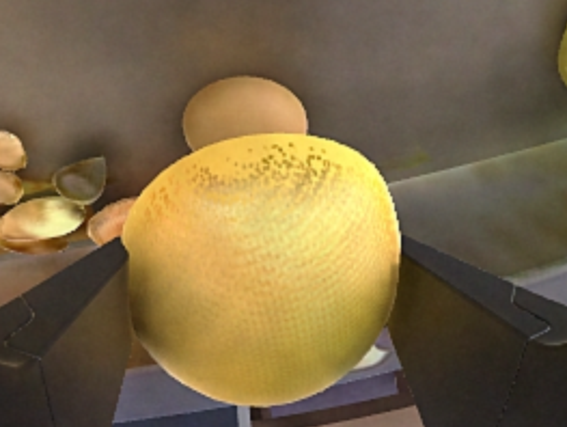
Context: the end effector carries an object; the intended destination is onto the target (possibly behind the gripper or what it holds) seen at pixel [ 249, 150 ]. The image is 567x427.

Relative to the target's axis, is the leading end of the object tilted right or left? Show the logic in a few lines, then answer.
Leading end at (265, 255)
30 mm back along its center line: (275, 385)
If it were straight, that would be at (283, 380)
The difference has a component of 8.9 px left
At about 6.02 px/mm, that's 8.9 / 6.02 = 1.5 mm
Its rear end leans asin(1.5 / 30) = 3° that way, so its leading end points right
Answer: Right
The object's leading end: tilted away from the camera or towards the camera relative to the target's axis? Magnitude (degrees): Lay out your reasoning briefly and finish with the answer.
If it were straight, the object would be seen about 45° from end-on
It's seen about 48° from end-on
Its rear end leans 48 - 45 = 3° away from the camera, so its leading end points towards the camera
Answer: 3° towards
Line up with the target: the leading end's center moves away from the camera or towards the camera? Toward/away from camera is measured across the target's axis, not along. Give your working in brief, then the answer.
Leading end at (265, 255), target at (249, 150)
Gap along the axis ≈ 34.6 mm
Pushed straight on, it lands at (250, 158)
Its miss has a component of 8.0 px away from the camera
Scale that way ≈ 3.29 px/mm
Offset = 8.0 / 3.29 = 2.4 mm
Answer: Towards
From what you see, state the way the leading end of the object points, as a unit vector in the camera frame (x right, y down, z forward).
[-0.01, -0.58, 0.81]
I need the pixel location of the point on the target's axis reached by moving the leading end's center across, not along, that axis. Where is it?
(264, 247)
